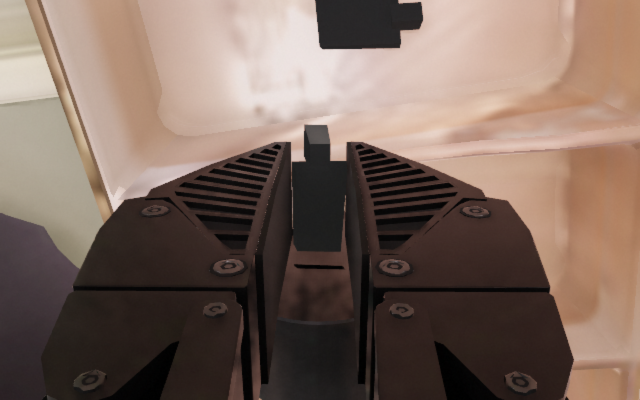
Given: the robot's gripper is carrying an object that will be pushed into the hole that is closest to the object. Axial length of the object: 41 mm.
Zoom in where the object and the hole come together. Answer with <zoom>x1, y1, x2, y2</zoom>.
<zoom>210, 0, 490, 280</zoom>
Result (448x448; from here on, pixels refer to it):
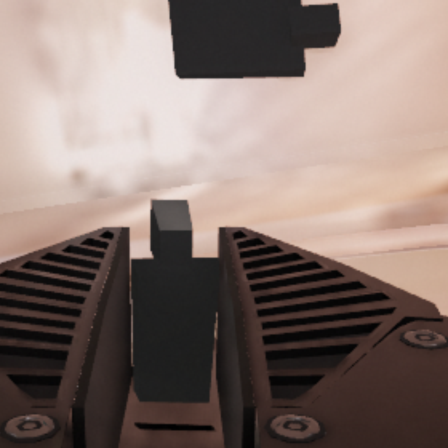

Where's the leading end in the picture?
(172, 403)

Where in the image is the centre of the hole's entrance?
(175, 427)

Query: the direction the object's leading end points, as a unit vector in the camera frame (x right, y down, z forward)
[-0.01, 0.80, 0.60]

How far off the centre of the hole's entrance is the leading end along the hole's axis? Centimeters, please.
0.4 cm

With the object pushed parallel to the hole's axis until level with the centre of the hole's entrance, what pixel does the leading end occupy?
(172, 421)

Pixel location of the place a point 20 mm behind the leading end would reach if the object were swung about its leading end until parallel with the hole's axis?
(171, 302)

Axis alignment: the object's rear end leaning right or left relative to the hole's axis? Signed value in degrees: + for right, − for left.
1

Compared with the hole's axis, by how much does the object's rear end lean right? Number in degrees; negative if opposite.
1

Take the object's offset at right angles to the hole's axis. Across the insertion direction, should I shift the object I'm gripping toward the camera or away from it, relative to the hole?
I should shift it toward the camera.

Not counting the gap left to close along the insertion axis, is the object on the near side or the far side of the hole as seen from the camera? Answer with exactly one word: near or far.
far

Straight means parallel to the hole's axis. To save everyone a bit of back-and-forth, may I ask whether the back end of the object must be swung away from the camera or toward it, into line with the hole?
Away
